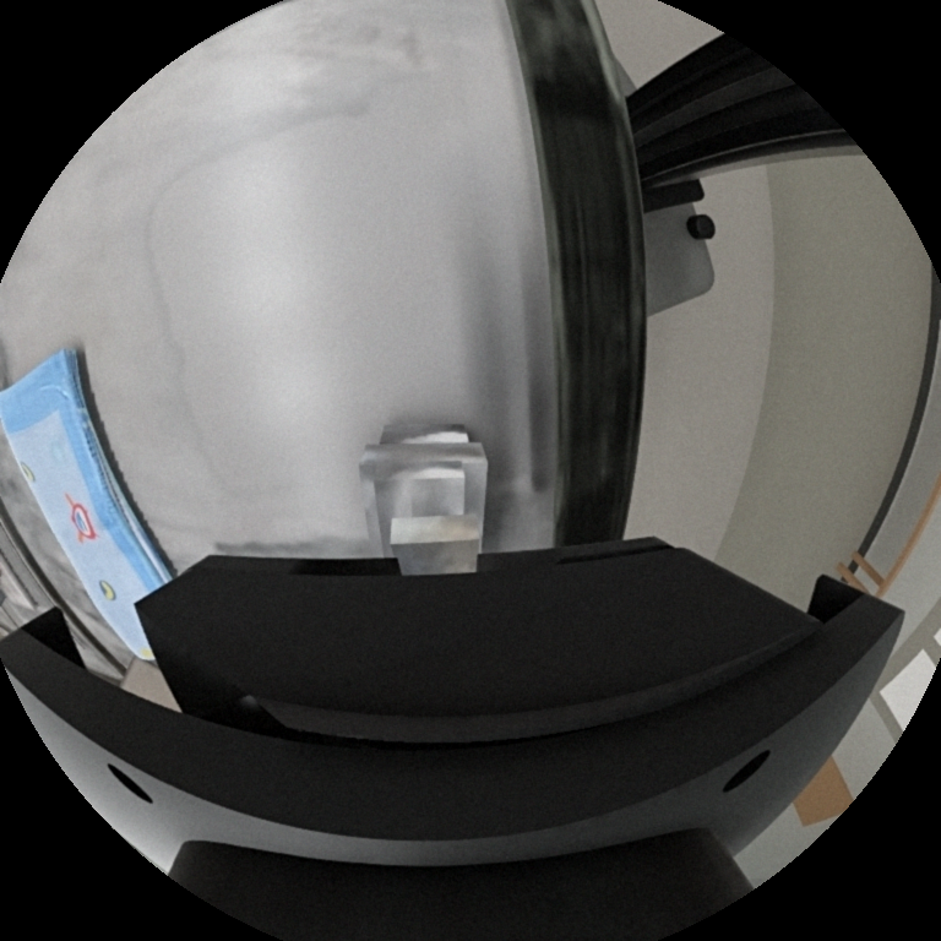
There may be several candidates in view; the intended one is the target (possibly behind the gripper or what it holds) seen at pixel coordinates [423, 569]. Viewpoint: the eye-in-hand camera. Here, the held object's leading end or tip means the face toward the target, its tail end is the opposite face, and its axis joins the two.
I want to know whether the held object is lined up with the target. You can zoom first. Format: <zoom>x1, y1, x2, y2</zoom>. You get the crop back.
<zoom>190, 290, 630, 730</zoom>
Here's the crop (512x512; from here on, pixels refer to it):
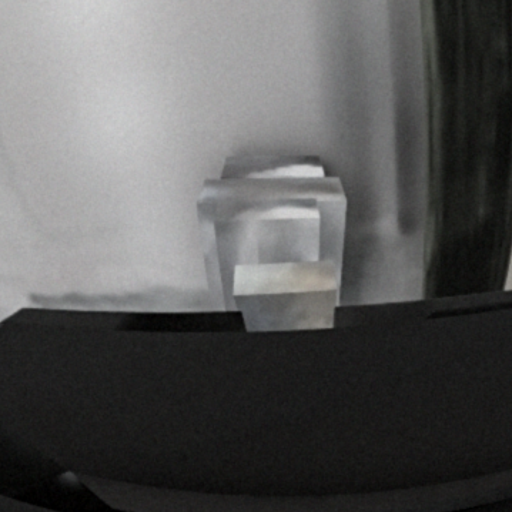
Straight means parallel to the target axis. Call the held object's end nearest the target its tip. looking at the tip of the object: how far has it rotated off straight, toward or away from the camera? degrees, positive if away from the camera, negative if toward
-15°
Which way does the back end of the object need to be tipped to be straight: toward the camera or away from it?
The back end needs to be tipped toward the camera.
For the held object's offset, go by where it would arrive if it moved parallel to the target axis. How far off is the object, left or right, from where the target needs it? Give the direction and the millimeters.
5.4 mm right
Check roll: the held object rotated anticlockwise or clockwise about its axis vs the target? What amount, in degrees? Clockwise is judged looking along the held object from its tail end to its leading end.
anticlockwise, 3 degrees
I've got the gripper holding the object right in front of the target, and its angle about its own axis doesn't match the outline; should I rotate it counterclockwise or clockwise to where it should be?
Rotate it 3° clockwise.
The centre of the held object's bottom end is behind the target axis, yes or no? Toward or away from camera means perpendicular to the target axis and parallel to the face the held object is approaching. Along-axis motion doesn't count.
no
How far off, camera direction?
13.4 mm too close to the camera.
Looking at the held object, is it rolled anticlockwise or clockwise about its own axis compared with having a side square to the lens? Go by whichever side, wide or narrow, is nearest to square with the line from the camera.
anticlockwise
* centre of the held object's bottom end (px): (289,308)
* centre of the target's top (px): (272,324)
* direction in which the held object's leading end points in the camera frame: [-0.09, -0.69, 0.72]
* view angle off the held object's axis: 57 degrees
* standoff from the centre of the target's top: 7.1 mm
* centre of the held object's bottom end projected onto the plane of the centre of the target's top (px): (288,293)
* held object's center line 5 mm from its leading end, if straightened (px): (290,320)
